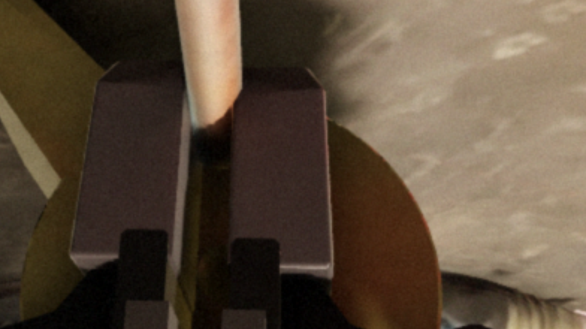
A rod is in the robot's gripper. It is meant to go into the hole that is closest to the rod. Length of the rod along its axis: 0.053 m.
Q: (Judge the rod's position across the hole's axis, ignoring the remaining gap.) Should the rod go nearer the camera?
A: Yes
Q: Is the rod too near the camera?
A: No
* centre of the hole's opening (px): [227, 274]
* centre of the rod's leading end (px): [219, 157]
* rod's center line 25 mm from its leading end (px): [204, 13]
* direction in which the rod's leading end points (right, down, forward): [0.06, 0.55, 0.83]
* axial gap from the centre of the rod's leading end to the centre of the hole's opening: 1.4 cm
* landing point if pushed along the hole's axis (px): [225, 210]
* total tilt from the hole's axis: 1°
